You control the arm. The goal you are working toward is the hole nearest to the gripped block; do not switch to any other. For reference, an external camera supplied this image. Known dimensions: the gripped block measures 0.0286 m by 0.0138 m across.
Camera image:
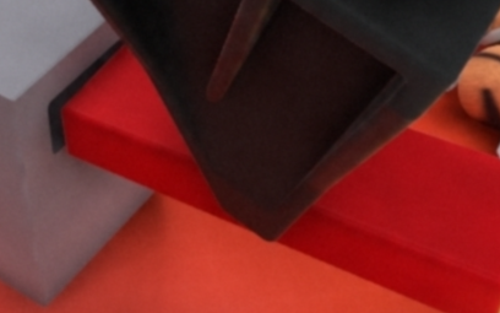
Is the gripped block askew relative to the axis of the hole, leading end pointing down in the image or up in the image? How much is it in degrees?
down, 4 degrees

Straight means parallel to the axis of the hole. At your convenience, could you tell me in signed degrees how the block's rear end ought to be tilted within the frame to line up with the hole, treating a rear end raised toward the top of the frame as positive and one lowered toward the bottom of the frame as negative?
-4°
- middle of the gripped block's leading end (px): [99, 93]
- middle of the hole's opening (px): [93, 91]
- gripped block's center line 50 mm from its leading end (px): [312, 173]
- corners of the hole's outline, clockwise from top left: [46, 104], [132, 26], [134, 79], [52, 156]
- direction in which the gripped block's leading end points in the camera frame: [-0.80, -0.36, 0.47]
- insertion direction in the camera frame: [-0.77, -0.43, 0.47]
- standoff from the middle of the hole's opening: 1.8 mm
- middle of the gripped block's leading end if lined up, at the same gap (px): [99, 94]
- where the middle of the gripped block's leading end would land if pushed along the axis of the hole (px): [92, 90]
